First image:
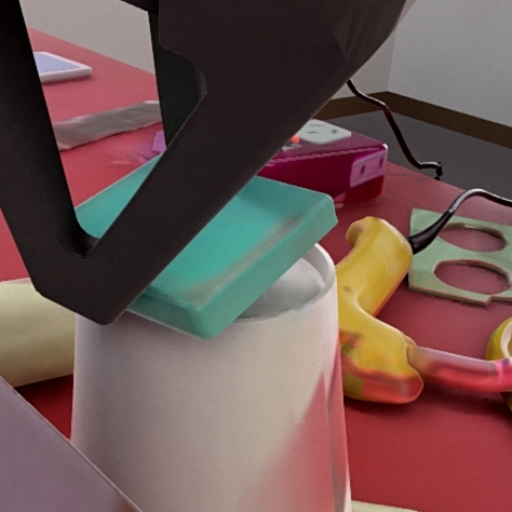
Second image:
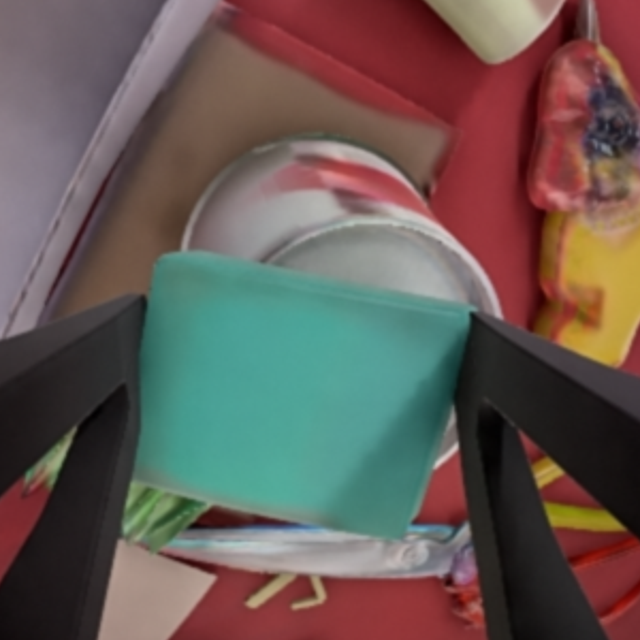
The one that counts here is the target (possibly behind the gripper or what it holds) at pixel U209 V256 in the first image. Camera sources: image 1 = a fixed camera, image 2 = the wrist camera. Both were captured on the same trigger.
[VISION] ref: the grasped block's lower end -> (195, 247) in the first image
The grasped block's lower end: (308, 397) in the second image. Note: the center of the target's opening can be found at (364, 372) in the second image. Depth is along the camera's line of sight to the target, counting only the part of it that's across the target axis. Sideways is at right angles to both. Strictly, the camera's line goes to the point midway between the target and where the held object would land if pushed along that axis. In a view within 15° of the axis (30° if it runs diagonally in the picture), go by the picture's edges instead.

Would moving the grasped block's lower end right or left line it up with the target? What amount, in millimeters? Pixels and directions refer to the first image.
3.0 mm right

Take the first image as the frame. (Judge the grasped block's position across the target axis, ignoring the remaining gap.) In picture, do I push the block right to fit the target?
Yes

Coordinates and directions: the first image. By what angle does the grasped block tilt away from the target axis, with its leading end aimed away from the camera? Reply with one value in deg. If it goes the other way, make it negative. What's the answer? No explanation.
8.7

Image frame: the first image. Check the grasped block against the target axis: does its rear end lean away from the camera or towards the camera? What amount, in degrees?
8.7 degrees towards

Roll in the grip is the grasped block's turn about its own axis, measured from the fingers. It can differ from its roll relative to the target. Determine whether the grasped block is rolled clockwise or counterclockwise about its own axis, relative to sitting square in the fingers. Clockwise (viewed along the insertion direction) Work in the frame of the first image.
clockwise

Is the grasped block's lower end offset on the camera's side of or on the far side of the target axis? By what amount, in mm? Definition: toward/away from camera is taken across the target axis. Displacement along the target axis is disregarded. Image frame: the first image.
10.5 mm to the camera's side

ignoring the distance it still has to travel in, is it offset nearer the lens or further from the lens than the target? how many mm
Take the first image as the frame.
nearer the lens, 10.5 mm

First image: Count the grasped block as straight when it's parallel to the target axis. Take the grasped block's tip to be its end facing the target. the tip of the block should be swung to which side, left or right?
left

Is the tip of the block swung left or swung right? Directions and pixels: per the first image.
It's swung right.
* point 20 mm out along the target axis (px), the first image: (215, 166)
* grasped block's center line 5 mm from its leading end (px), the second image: (308, 411)
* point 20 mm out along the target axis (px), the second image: (399, 425)
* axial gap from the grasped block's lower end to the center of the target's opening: 6.8 mm
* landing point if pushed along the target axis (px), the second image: (301, 379)
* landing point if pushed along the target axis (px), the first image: (193, 279)

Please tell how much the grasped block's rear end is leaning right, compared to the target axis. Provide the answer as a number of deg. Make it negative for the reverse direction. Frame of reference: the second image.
-8.2
